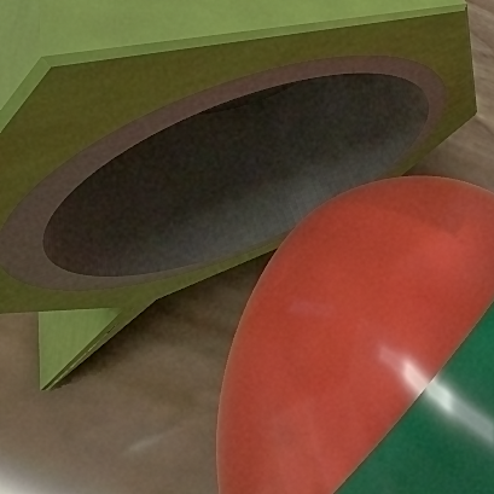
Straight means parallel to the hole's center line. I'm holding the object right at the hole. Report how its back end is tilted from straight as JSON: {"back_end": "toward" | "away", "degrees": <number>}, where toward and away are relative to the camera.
{"back_end": "away", "degrees": 3}
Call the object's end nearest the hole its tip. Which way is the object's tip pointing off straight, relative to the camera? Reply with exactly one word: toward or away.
toward
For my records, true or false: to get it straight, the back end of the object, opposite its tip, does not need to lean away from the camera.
True
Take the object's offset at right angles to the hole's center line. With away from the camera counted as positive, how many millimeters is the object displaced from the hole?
3.7 mm
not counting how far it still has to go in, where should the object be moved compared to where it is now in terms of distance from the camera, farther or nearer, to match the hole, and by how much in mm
nearer, 3.7 mm
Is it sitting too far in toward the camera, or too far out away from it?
Too far out away from it
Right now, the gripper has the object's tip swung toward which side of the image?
Left
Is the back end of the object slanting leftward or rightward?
It slants rightward.
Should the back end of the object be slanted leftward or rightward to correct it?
It should be slanted leftward.
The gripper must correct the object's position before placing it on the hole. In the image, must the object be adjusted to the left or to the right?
To the left
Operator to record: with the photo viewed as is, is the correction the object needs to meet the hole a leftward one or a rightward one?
Leftward
